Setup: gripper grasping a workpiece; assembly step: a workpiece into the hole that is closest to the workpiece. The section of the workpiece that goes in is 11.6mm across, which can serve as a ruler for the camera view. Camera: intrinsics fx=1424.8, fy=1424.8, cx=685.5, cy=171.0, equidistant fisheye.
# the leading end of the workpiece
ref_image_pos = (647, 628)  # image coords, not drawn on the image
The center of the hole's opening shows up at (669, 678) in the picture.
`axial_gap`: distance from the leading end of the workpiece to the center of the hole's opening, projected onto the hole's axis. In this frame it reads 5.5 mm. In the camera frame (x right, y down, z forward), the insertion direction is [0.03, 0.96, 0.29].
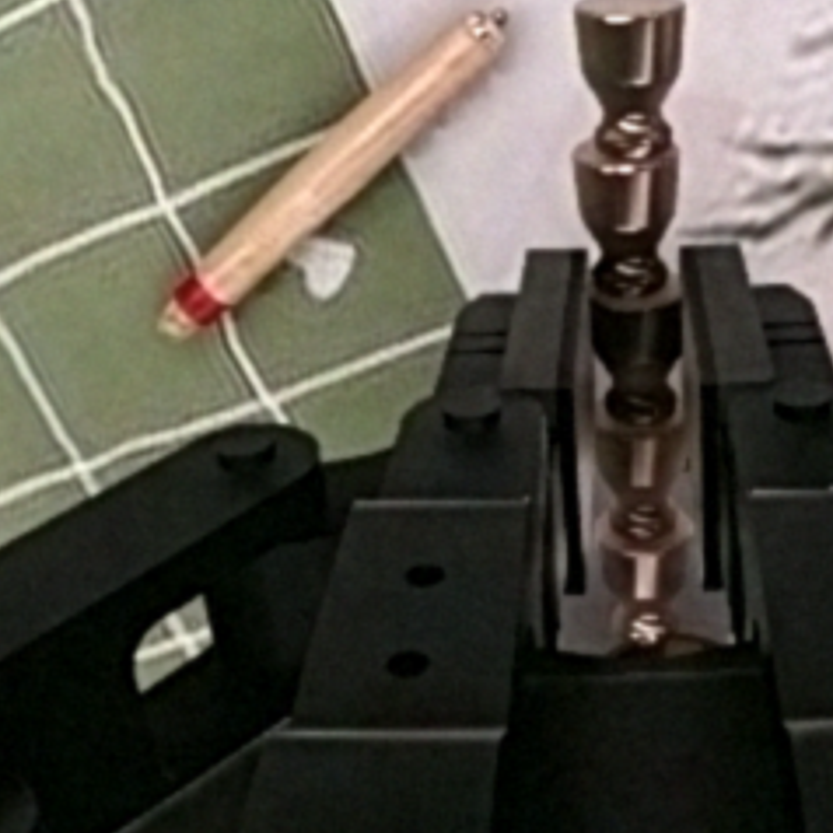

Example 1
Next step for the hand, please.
Swing the workpiece's back end 3° away from the camera, pivoting on its leading end. Shift the workpiece 2.5 mm right and 3.4 mm towards the camera. Then push it straight in.

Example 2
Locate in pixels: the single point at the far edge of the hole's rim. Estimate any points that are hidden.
(666, 639)

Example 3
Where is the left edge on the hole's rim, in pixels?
(601, 681)

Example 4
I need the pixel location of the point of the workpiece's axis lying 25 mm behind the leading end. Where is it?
(640, 461)

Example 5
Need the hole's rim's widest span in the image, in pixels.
135

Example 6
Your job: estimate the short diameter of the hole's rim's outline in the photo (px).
79

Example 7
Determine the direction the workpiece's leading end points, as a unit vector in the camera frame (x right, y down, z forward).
[0.02, 0.94, 0.34]

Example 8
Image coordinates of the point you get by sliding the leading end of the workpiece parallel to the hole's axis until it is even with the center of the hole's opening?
(648, 663)
